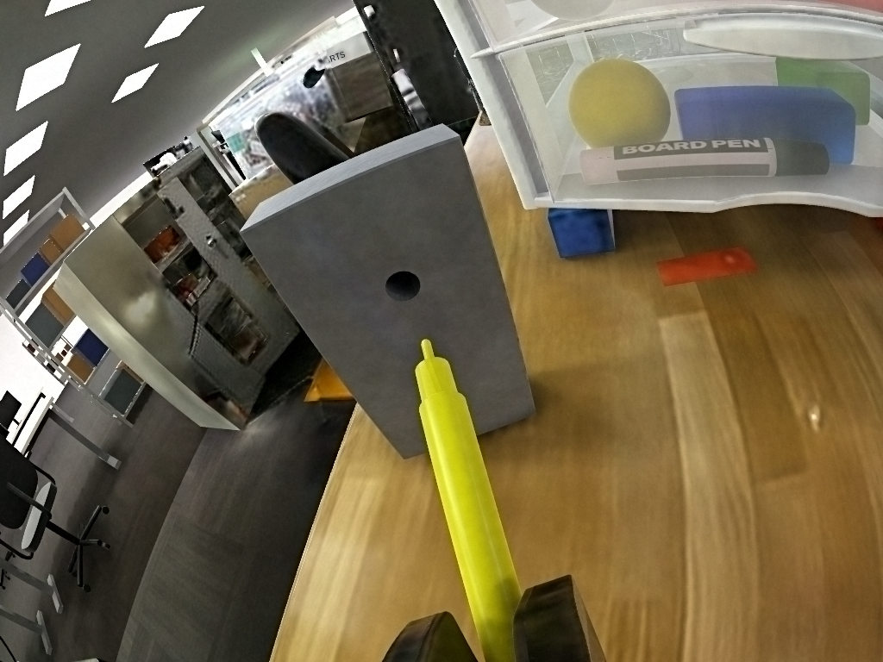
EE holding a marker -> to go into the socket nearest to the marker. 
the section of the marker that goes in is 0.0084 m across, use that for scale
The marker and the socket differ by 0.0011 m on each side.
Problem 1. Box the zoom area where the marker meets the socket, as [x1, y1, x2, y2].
[280, 230, 500, 450]
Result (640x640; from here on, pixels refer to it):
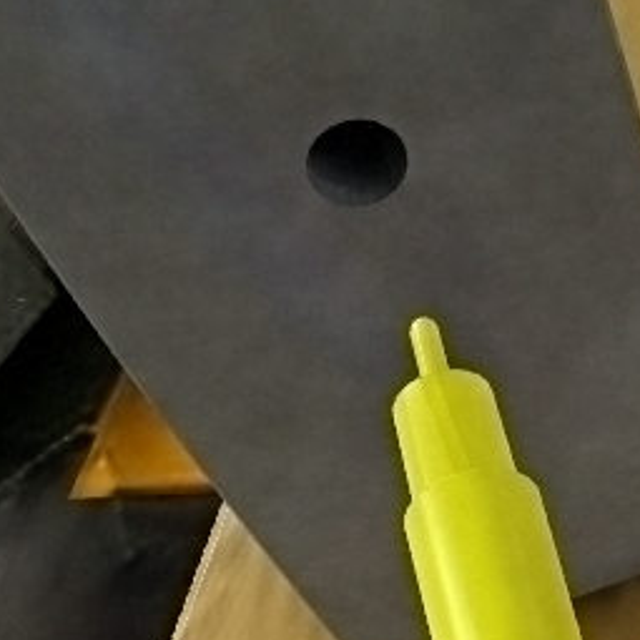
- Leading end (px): (421, 321)
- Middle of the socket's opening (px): (357, 164)
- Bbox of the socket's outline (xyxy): [305, 119, 407, 207]
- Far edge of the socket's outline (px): (365, 206)
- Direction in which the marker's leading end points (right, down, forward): [-0.21, -0.69, 0.69]
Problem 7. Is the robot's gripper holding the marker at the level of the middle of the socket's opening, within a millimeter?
No
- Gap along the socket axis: 22.8 mm
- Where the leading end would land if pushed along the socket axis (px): (390, 184)
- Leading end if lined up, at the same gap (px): (381, 300)
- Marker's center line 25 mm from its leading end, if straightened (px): (471, 537)
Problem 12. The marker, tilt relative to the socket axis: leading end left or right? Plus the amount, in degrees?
Left, 1°
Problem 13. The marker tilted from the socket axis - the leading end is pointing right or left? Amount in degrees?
Left, 1°
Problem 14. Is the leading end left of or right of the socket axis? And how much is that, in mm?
Right, 3.1 mm
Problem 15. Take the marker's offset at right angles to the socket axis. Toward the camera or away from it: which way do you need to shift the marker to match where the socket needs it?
Toward
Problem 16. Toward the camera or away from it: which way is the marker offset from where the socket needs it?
Away
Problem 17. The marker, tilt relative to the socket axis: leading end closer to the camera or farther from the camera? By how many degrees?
Closer, 7°
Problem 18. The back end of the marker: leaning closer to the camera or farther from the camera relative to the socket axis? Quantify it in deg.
Farther, 7°
